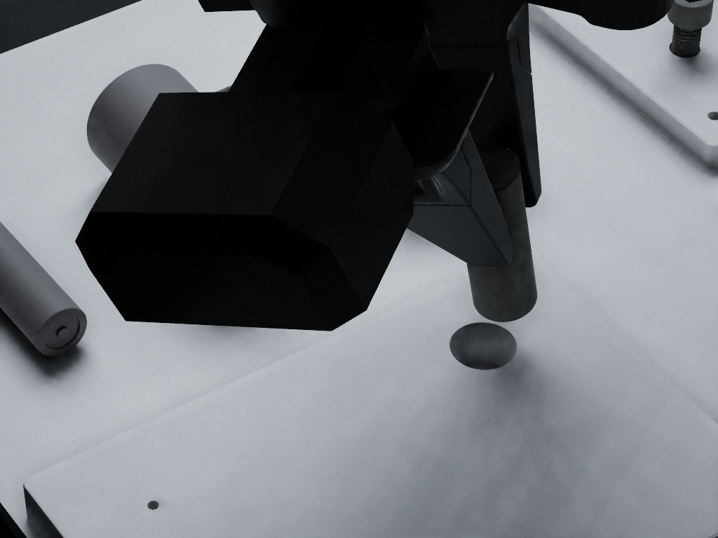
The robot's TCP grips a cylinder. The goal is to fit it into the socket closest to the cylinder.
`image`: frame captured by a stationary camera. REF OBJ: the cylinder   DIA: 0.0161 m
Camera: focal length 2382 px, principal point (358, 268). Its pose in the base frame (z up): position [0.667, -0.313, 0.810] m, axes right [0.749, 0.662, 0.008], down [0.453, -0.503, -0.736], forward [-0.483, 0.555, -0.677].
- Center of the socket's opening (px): (483, 345)
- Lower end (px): (505, 297)
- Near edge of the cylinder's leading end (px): (504, 323)
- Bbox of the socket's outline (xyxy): [449, 322, 516, 369]
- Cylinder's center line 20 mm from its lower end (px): (497, 246)
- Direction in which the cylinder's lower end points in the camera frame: [0.14, 0.63, 0.76]
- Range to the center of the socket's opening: 60.1 cm
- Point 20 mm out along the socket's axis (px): (486, 287)
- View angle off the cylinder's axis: 39°
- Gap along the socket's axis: 12.2 mm
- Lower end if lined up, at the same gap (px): (485, 310)
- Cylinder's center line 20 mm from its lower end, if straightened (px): (509, 238)
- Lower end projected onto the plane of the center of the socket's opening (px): (502, 332)
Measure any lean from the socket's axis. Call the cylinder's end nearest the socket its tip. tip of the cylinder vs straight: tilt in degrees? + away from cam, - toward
+9°
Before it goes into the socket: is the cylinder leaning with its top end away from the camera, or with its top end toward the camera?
toward
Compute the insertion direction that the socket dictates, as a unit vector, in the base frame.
[0.00, 0.00, -1.00]
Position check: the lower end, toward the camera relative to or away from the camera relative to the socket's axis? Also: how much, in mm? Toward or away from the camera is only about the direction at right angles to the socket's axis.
5.0 mm away
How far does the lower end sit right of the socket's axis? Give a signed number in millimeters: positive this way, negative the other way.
4.7
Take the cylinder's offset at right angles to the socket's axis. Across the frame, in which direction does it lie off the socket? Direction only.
right
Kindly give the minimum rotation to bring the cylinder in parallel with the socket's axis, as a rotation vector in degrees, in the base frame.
[-12, 1, 0]
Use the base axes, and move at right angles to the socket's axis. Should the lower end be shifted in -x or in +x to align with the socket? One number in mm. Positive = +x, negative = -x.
-0.8
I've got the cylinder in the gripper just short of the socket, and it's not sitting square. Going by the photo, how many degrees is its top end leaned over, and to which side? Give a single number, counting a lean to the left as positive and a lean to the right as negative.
8°
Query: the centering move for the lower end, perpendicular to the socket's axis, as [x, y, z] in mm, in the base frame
[-0.8, -6.8, 0.0]
